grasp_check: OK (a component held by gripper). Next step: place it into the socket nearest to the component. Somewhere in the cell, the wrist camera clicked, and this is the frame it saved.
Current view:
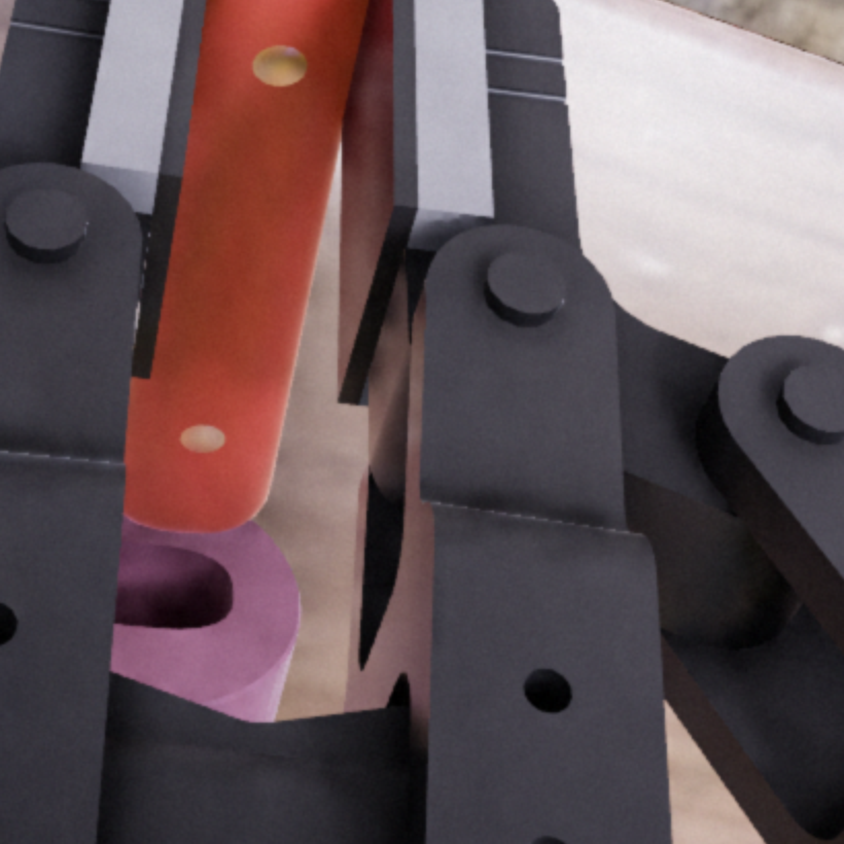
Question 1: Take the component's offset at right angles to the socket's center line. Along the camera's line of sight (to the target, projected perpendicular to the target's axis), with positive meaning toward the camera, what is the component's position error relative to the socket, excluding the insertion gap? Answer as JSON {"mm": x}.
{"mm": -5}
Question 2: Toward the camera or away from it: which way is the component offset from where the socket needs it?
Away
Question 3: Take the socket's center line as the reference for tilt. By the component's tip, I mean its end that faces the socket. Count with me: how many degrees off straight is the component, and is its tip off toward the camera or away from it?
11.0 degrees, away from the camera.
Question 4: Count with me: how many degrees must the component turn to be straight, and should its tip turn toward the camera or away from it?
11.0 degrees, toward the camera.
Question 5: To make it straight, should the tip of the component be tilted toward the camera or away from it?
The tip should be tilted 11.0° toward the camera.
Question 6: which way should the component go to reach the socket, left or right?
left
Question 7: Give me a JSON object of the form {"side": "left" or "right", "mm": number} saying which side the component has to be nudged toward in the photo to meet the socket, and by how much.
{"side": "left", "mm": 2}
